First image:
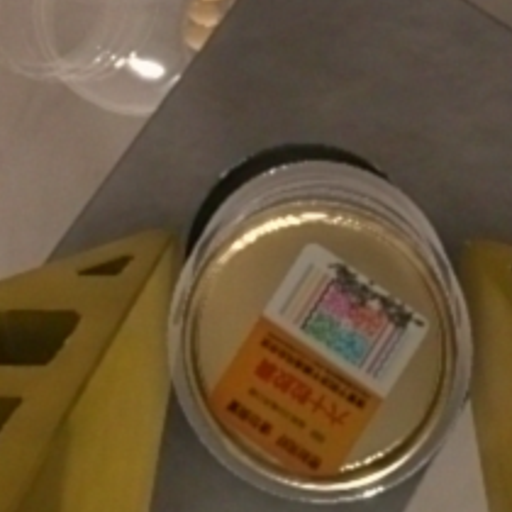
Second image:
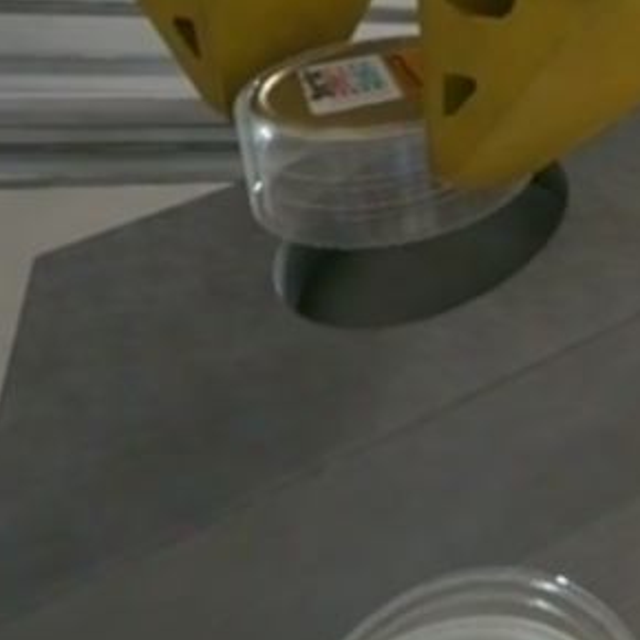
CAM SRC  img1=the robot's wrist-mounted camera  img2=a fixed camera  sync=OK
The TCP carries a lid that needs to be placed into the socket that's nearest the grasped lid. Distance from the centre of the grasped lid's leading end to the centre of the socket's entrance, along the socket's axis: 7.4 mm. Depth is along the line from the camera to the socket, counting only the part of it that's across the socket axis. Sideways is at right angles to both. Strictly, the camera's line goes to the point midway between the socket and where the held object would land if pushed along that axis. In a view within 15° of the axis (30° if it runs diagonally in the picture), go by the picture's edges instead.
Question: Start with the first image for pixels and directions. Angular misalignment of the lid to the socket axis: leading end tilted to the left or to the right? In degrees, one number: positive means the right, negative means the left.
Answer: 2.3

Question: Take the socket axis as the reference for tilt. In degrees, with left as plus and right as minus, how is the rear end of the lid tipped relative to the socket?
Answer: +2.3°

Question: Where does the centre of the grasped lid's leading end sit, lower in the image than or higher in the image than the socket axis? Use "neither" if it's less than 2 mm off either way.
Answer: neither

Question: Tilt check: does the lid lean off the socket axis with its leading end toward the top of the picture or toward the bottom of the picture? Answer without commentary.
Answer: up

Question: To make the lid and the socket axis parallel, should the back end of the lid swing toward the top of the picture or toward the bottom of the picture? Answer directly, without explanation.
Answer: up

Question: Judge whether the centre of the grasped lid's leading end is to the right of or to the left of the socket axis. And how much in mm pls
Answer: 2 mm right
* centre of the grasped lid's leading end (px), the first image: [319, 293]
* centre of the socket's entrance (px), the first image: [304, 280]
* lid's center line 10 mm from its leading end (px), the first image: [318, 326]
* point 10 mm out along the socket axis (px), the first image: [303, 295]
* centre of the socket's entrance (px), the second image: [425, 218]
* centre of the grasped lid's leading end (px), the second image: [400, 173]
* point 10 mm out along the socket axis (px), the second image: [405, 162]
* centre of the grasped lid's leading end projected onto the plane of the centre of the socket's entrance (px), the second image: [414, 213]
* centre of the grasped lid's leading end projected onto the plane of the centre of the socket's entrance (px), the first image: [319, 282]

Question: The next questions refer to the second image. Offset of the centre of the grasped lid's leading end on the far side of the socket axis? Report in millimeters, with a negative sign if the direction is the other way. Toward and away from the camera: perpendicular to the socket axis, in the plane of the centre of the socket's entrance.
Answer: 2
